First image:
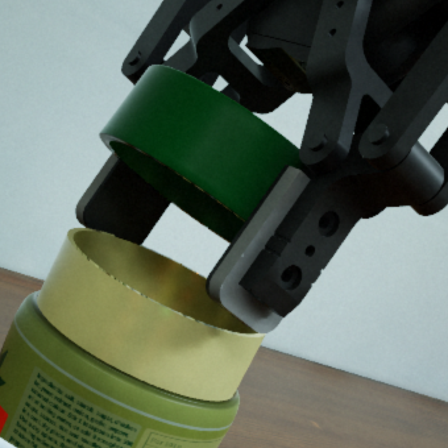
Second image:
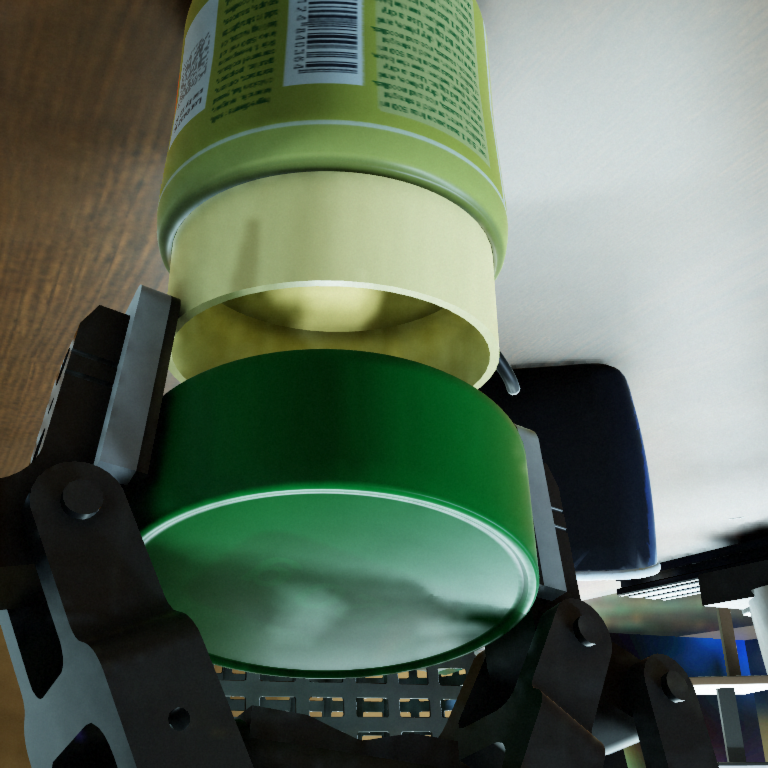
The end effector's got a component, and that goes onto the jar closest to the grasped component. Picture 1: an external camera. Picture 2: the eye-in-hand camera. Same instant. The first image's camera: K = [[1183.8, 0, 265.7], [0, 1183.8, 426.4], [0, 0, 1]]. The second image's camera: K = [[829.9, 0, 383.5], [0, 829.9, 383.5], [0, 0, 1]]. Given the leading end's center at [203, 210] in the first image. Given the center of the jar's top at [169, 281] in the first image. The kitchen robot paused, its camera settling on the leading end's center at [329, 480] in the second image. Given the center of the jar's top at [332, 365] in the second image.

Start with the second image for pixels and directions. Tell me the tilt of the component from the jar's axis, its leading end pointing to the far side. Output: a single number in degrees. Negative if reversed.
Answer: 17
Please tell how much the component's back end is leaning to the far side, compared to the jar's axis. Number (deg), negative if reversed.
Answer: -17
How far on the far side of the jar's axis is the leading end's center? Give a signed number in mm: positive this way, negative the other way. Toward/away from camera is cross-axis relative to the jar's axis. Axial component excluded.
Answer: 0.4
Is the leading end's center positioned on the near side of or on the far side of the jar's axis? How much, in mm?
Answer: 0.4 mm to the far side
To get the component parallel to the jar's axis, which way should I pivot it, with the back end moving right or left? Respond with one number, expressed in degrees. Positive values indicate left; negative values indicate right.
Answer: 0
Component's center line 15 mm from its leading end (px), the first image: [234, 164]
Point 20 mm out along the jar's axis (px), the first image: [201, 217]
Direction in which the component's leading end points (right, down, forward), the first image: [-0.56, 0.83, 0.00]
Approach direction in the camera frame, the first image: [-0.46, 0.84, 0.28]
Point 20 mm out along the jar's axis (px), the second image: [330, 468]
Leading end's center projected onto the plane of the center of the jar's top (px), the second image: [331, 365]
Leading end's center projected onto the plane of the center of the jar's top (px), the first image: [168, 280]
